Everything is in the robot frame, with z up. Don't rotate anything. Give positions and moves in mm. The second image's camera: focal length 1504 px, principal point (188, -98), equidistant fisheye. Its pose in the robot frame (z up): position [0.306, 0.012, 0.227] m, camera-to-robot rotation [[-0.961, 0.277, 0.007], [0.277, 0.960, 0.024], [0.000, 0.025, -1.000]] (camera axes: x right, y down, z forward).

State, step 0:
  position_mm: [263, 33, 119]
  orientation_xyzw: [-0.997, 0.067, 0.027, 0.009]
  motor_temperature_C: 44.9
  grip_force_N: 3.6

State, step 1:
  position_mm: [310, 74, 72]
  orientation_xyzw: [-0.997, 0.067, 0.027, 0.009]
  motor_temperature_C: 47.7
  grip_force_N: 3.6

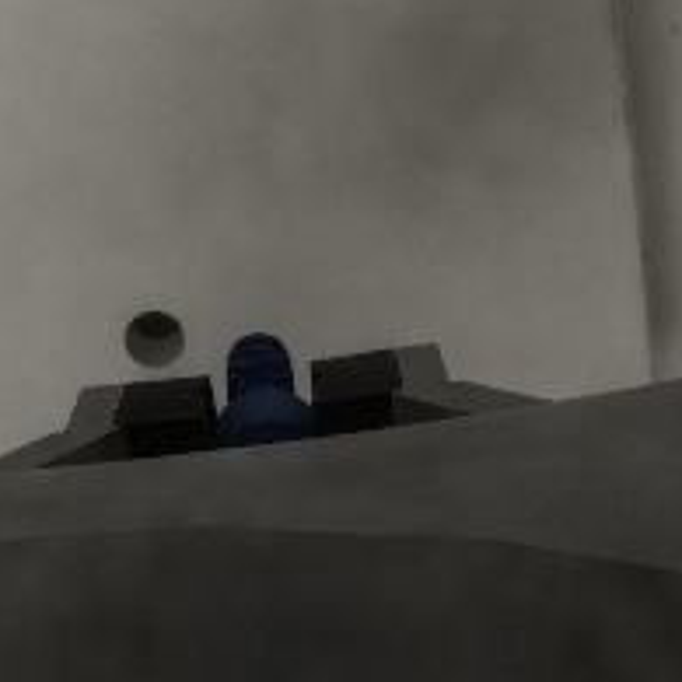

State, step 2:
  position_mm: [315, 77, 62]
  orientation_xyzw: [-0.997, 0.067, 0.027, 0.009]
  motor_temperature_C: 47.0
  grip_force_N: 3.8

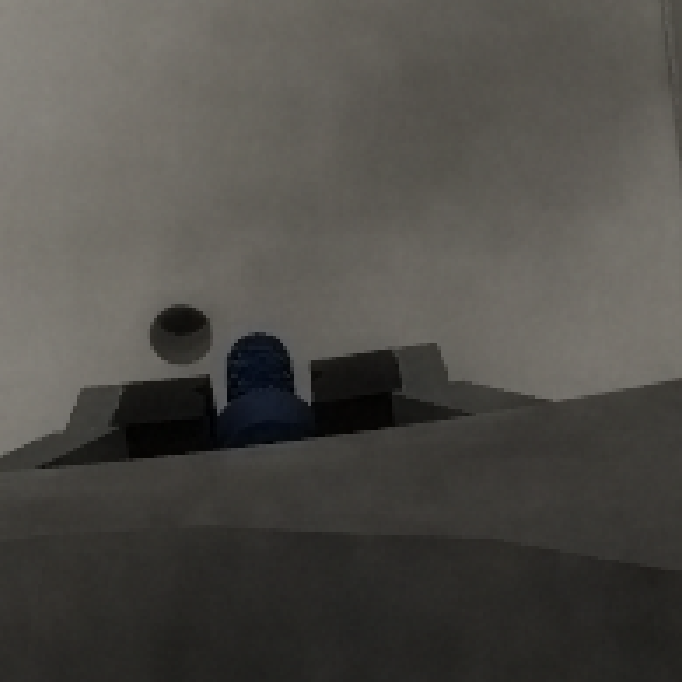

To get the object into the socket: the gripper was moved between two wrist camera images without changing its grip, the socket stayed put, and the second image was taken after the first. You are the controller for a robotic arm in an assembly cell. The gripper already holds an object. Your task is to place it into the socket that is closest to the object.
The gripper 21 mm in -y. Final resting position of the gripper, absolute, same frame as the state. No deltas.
[315, 56, 62]

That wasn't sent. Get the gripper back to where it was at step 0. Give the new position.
[263, 33, 119]
